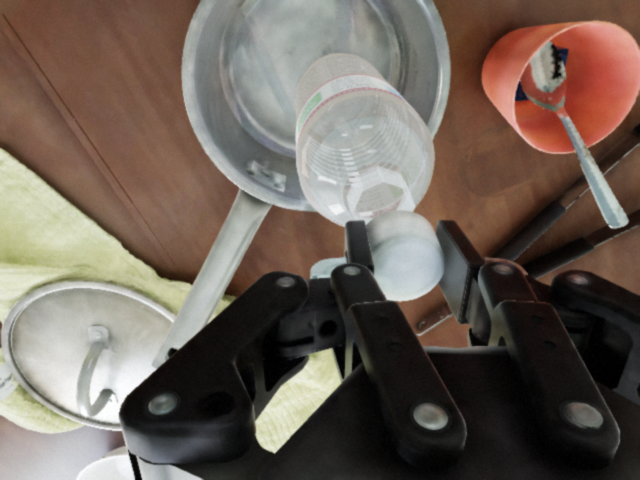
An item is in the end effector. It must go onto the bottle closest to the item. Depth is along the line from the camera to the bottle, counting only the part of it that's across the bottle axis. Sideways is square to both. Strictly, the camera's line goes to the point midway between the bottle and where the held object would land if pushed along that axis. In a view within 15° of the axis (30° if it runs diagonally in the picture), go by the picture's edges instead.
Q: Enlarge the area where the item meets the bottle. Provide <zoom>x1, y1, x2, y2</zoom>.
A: <zoom>310, 120, 520, 330</zoom>
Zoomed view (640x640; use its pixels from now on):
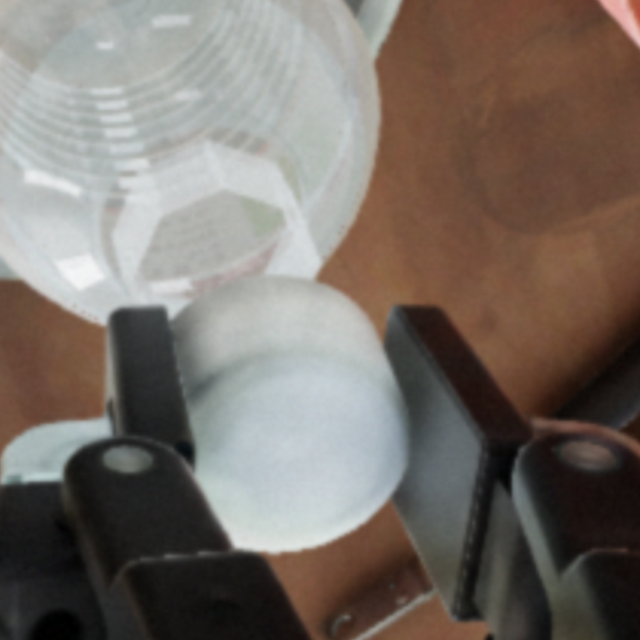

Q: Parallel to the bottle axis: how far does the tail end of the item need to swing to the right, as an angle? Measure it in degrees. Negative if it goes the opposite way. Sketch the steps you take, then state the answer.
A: Leading end at (262, 380)
10 mm back along its center line: (276, 424)
If it were straight, that would be at (279, 422)
The difference has a component of 3.9 px to the left
At about 8.54 px/mm, that's 3.9 / 8.54 = 0.5 mm
Its tail end leans asin(0.5 / 10) = 3° that way, so its leading end points to the right
So: +3

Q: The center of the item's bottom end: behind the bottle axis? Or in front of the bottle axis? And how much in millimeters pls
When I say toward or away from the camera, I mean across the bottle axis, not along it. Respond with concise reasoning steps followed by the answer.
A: Leading end at (262, 380), bottle at (222, 271)
Gap along the axis ≈ 6.1 mm
Pushed straight on, it lands at (253, 356)
Its miss has a component of 90.6 px away from the viewer
Scale that way ≈ 6.89 px/mm
Offset = 90.6 / 6.89 = 13.1 mm
So: behind, 13.1 mm

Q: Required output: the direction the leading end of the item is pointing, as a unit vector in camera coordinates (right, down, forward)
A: [-0.01, -0.52, 0.85]

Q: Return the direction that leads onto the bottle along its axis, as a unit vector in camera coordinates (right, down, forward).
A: [-0.05, -0.49, 0.87]
